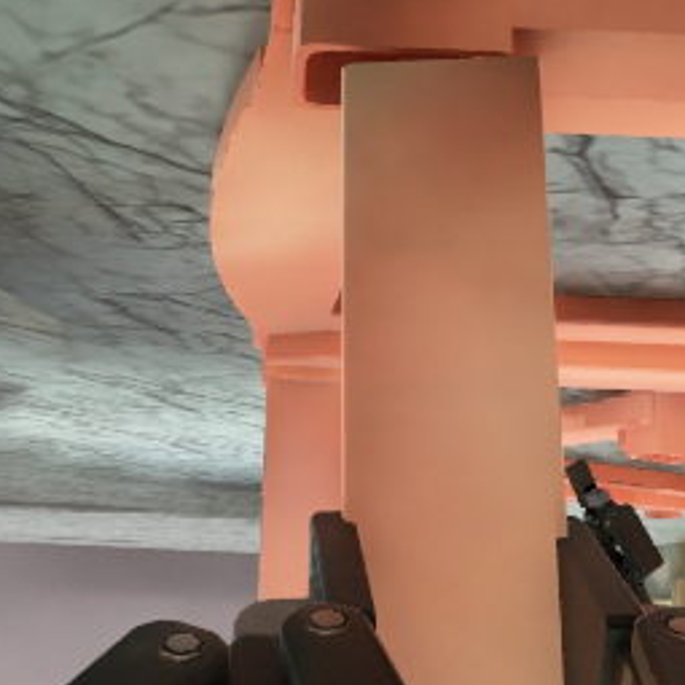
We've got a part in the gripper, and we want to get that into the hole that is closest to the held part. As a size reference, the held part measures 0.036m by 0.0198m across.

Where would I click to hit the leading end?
x=436, y=88
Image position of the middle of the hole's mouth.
x=396, y=81
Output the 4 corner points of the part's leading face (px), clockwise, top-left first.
x=341, y=63, x=541, y=55, x=523, y=111, x=343, y=118
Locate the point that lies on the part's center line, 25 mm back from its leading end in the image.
x=439, y=207
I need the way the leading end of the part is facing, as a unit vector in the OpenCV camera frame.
[0.03, -0.96, 0.26]
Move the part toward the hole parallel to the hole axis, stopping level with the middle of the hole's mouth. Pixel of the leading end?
x=436, y=77
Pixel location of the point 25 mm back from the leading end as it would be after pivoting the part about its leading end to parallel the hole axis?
x=437, y=209
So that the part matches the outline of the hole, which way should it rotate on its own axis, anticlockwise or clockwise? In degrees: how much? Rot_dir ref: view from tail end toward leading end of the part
7° clockwise
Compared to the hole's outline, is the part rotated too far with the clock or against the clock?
against
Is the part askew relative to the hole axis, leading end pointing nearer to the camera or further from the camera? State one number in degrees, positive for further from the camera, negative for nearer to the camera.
+1
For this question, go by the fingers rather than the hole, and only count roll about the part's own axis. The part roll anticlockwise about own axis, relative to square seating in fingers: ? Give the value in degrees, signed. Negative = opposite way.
+6
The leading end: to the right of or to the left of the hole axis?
Right
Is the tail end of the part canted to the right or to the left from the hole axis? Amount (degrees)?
1° right
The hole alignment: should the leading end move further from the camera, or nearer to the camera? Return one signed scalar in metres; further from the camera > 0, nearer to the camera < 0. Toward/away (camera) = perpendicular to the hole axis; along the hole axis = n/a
+0.001
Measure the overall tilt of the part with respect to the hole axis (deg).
2
